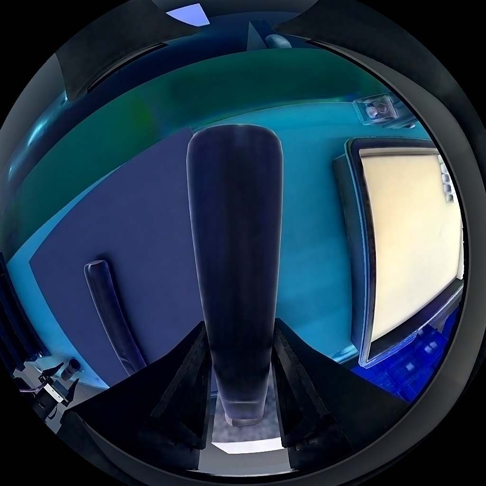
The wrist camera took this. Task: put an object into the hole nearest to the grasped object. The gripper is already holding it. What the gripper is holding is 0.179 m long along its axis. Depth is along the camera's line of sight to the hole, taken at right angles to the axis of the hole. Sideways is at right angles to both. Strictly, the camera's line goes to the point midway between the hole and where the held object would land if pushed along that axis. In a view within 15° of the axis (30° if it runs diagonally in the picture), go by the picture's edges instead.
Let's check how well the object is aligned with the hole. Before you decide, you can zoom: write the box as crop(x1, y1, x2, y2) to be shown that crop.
crop(130, 260, 310, 440)
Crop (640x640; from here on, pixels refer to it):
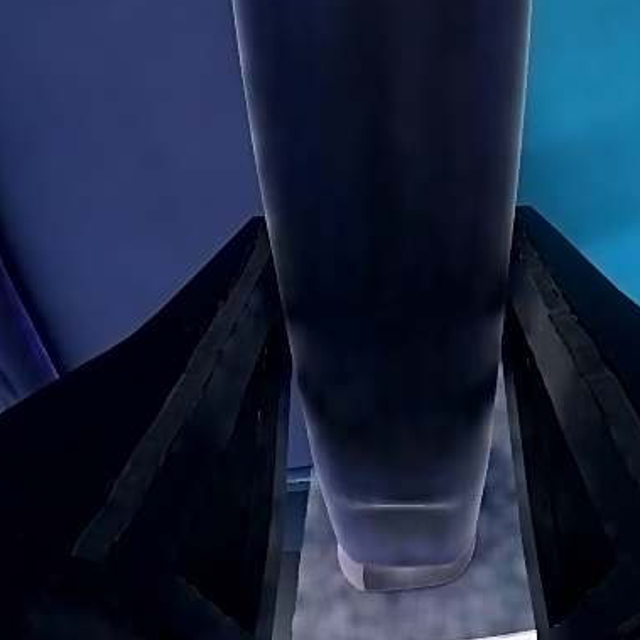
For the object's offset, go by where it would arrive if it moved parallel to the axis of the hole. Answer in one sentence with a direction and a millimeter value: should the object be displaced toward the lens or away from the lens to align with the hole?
It should be displaced 2 mm toward the lens.
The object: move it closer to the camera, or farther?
Closer
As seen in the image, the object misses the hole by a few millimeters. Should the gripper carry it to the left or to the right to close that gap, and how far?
To the left, 3 mm
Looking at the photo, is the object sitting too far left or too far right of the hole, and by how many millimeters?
Too far right, 3 mm
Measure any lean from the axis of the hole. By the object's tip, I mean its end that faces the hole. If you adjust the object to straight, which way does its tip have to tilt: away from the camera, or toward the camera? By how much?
Toward the camera, 13 degrees
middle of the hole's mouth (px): (405, 539)
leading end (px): (404, 517)
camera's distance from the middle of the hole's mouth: 17.8 cm
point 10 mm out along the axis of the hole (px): (393, 522)
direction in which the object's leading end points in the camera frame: [0.02, 0.95, 0.31]
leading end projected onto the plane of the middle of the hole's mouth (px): (412, 528)
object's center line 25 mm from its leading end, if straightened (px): (371, 468)
